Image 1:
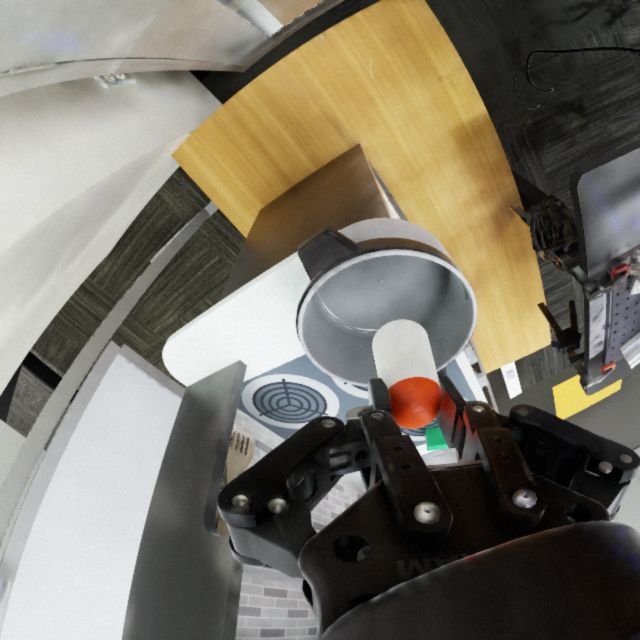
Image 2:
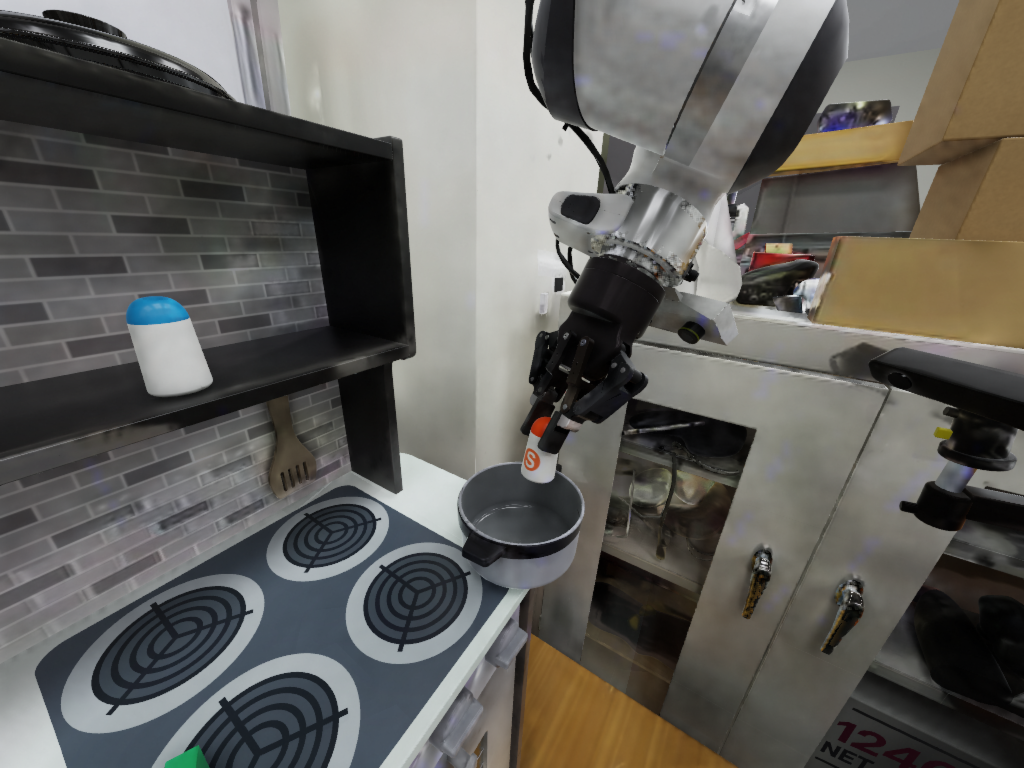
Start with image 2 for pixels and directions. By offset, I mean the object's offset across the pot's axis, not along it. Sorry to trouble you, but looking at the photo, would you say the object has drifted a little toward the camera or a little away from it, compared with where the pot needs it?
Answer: away
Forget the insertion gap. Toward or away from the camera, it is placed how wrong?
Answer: Too far away from the camera
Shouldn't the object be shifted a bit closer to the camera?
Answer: Yes
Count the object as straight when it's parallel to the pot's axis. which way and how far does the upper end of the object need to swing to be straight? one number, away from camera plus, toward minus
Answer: -5°
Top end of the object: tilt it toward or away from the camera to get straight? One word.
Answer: toward
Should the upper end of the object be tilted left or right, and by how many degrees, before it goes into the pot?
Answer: Left, 7 degrees
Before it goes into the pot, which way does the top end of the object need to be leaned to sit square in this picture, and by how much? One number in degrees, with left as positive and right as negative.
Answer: 7°
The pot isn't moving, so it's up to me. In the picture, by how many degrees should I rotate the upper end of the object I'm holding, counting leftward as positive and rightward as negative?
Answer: 7°
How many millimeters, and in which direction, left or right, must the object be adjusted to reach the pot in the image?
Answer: 14.2 mm, left
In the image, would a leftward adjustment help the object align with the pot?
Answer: Yes
